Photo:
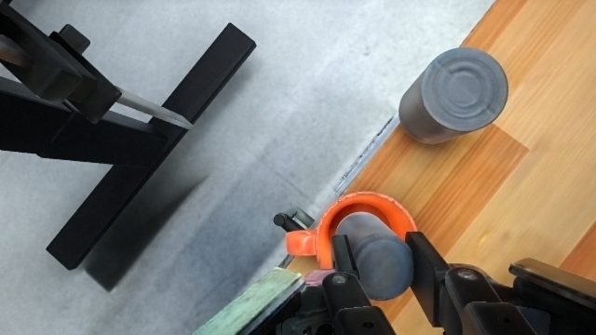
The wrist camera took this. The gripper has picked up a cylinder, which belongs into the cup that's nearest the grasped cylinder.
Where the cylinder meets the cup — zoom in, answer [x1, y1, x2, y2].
[240, 105, 470, 335]
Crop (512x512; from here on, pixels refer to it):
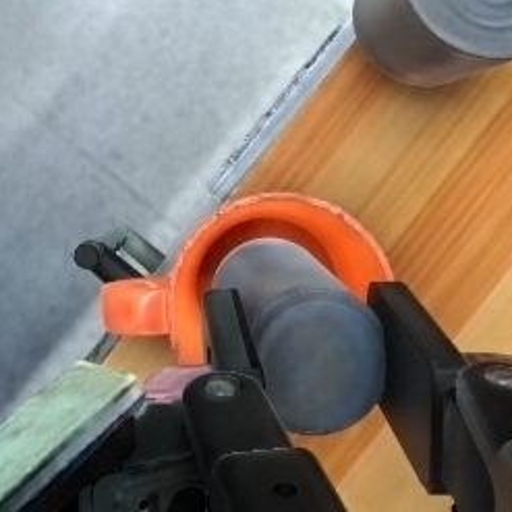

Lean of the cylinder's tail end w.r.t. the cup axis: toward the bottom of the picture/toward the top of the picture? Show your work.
Leading end at (268,294)
50 mm back along its center line: (313,358)
If it were straight, that would be at (294,332)
The difference has a component of 26.5 px toward the bottom of the picture
At about 5.51 px/mm, that's 26.5 / 5.51 = 4.8 mm
Its tail end leans asin(4.8 / 50) = 6° that way, so its leading end points toward the top of the picture
Answer: Down

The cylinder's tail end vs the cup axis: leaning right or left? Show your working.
Leading end at (268,294)
50 mm back along its center line: (313,358)
If it were straight, that would be at (294,332)
The difference has a component of 18.3 px right
At about 5.52 px/mm, that's 18.3 / 5.52 = 3.3 mm
Its tail end leans asin(3.3 / 50) = 4° that way, so its leading end points left
Answer: Right

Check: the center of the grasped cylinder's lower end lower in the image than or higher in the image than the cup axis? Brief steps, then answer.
Leading end at (268,294), cup at (281,308)
Gap along the axis ≈ 9.3 mm
Pushed straight in, it lands at (265,289)
Its miss has a component of 18.2 px toward the top of the picture
Scale that way ≈ 4.0 px/mm
Offset = 18.2 / 4.0 = 4.6 mm
Answer: Higher
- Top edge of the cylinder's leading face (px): (269,237)
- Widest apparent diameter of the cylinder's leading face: 117 px
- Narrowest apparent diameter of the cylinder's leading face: 114 px
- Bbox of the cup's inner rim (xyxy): [173, 200, 390, 417]
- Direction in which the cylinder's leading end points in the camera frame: [0.00, -0.05, 1.00]
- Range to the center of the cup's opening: 22.3 cm
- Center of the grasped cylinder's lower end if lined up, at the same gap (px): (285,314)
